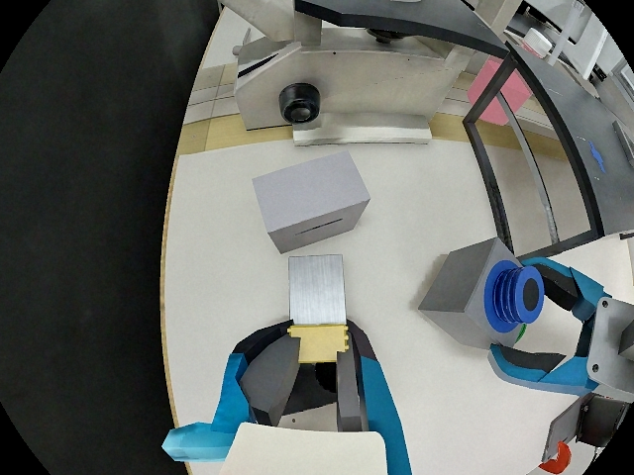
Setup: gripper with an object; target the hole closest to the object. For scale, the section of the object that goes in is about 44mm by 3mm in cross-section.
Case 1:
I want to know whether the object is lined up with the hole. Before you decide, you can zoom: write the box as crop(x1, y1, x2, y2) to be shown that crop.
crop(240, 170, 490, 420)
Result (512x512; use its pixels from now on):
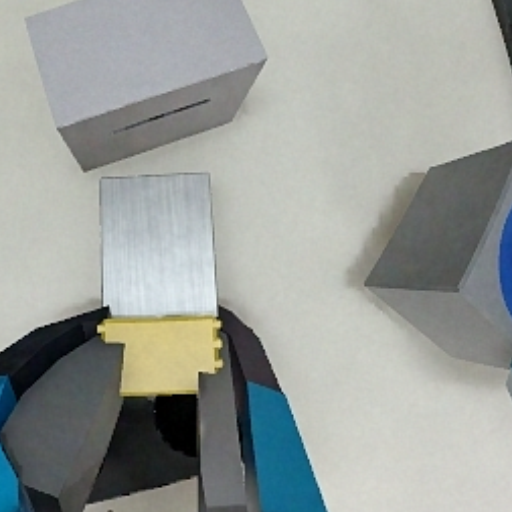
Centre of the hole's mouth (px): [160, 116]
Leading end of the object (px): [154, 175]
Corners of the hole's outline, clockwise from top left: [106, 132], [211, 97], [210, 101], [107, 136]
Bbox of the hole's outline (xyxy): [106, 97, 211, 136]
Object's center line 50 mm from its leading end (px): [159, 302]
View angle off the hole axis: 75°
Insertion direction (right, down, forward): [-0.34, -0.91, 0.23]
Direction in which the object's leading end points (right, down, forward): [-0.04, -0.94, 0.35]
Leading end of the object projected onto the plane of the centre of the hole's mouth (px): [136, 123]
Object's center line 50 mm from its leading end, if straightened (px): [197, 294]
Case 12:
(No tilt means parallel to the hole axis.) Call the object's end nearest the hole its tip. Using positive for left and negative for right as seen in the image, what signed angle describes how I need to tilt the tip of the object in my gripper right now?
17°
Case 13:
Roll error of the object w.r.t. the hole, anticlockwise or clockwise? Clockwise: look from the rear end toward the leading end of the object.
Anticlockwise
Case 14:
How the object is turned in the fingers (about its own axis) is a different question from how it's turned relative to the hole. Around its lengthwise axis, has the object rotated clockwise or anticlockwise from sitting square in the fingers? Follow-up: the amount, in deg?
0°
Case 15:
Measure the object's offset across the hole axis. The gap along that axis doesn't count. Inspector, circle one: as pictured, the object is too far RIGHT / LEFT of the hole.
Left
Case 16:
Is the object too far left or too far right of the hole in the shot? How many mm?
Left, 10.3 mm
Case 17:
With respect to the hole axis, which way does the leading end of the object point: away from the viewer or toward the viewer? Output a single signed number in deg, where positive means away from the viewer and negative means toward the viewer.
+8
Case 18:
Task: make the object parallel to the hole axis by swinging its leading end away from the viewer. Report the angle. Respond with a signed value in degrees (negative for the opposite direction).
-8
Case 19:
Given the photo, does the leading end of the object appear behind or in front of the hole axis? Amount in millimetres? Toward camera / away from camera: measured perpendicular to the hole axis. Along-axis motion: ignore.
Can't tell exactly from this view: probably between 14.0 mm in front and 0.0 mm. I'd look again from closer, or from another side.
